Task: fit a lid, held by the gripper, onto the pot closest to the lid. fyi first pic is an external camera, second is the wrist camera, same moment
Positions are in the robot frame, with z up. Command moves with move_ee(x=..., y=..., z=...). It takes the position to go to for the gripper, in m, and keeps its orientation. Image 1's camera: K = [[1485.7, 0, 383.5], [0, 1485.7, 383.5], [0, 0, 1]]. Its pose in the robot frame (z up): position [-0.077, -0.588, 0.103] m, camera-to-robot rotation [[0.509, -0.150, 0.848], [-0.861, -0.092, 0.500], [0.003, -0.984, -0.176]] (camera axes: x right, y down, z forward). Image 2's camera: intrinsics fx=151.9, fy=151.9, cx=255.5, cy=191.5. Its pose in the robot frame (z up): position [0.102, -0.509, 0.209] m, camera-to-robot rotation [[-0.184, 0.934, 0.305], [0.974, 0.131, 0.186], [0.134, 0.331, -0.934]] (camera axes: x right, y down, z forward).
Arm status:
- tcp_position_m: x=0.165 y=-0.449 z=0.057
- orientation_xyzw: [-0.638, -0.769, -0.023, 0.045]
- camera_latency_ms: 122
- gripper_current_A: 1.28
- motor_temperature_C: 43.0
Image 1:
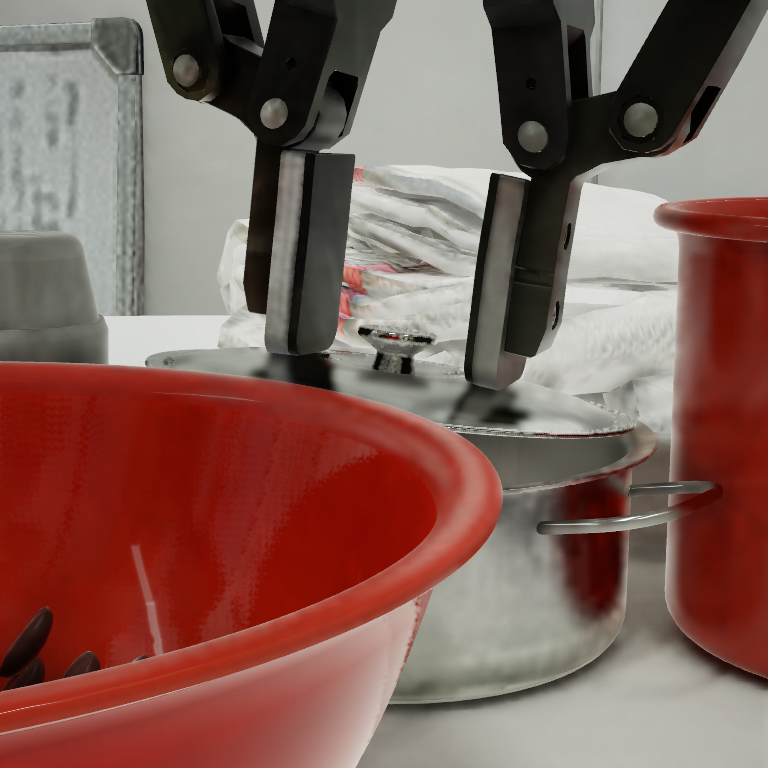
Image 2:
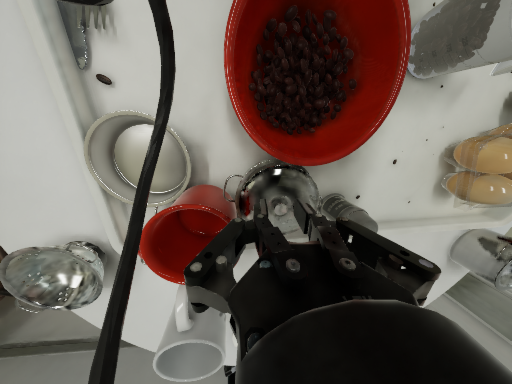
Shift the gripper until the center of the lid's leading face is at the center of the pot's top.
move_ee(x=0.163, y=-0.451, z=0.050)
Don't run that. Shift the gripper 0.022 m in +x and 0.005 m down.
move_ee(x=0.187, y=-0.449, z=0.052)
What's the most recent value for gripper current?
1.28 A
